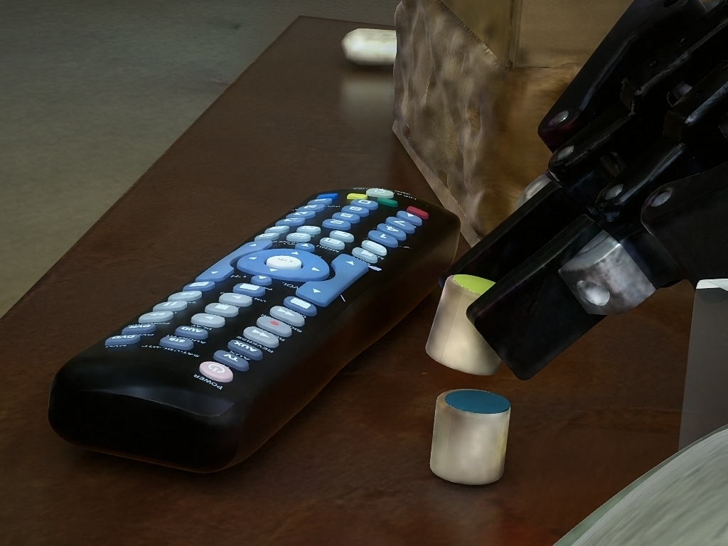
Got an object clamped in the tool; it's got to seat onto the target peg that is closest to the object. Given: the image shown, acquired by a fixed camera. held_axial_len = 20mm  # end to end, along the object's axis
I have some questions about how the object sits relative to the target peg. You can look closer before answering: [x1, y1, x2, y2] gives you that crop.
[350, 240, 560, 450]
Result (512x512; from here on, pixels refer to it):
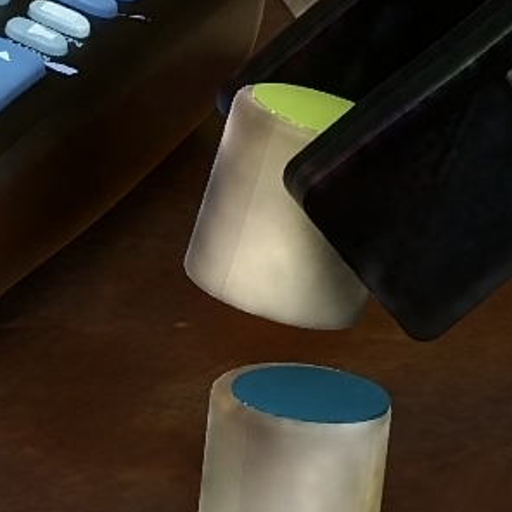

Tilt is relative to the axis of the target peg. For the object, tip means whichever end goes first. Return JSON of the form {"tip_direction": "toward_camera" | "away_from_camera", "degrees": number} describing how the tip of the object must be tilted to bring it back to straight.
{"tip_direction": "away_from_camera", "degrees": 3}

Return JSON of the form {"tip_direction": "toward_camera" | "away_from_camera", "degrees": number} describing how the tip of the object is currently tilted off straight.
{"tip_direction": "toward_camera", "degrees": 3}

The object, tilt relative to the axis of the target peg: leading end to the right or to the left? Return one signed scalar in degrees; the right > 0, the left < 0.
-11

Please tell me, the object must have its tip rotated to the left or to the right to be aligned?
To the right.
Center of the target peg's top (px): (301, 389)
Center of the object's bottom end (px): (271, 296)
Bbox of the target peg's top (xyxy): [212, 358, 392, 422]
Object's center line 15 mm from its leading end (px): (314, 155)
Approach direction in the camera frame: [-0.09, 0.95, 0.30]
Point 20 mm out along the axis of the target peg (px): (321, 200)
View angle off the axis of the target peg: 70°
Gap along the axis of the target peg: 10.7 mm
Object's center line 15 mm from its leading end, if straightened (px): (285, 152)
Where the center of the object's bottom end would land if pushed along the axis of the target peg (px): (260, 397)
